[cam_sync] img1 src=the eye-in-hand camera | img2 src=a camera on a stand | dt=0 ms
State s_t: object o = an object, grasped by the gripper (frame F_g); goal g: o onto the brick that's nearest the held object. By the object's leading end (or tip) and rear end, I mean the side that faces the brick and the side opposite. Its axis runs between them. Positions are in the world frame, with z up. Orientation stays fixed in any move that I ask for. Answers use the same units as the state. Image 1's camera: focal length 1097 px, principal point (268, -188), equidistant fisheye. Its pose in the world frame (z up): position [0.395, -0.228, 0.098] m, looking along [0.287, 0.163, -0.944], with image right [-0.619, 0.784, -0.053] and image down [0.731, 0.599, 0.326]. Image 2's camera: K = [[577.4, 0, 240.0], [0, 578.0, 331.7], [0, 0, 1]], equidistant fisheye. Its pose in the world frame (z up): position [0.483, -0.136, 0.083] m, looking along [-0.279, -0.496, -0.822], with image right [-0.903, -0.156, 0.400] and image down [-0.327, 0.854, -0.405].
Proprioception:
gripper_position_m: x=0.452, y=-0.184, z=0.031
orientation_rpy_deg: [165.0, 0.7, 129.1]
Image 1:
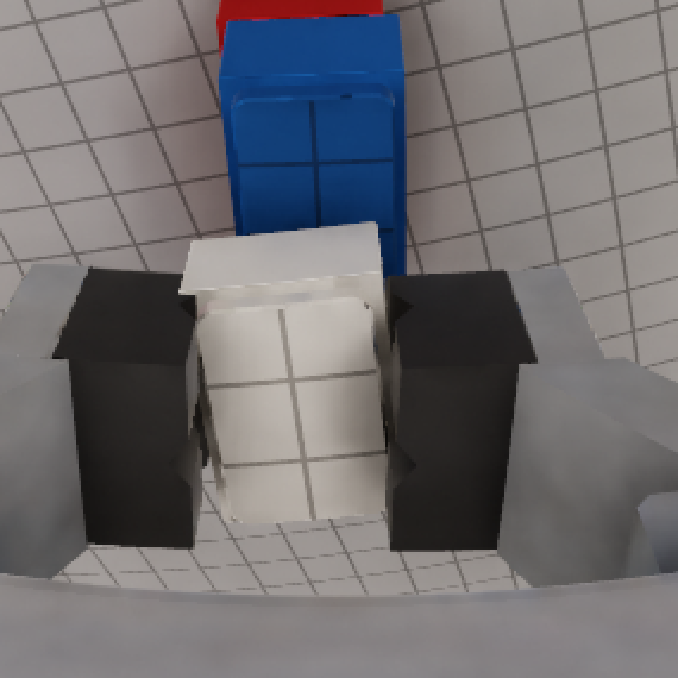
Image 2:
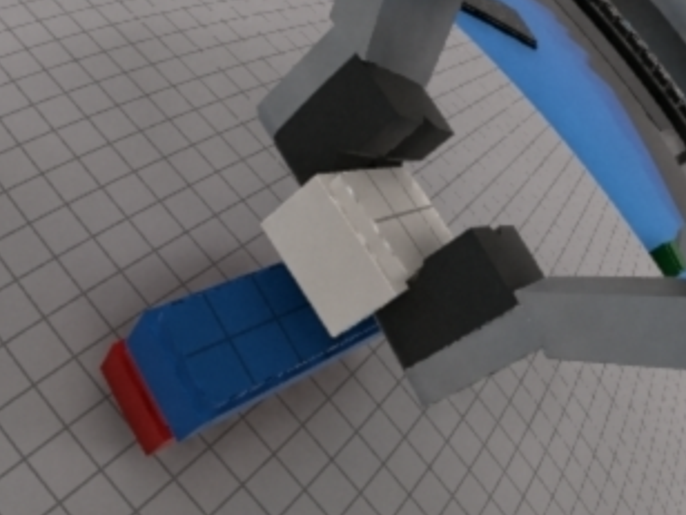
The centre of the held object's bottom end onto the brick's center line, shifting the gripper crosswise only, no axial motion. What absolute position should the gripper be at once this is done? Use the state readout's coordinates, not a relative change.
x=0.451, y=-0.182, z=0.031
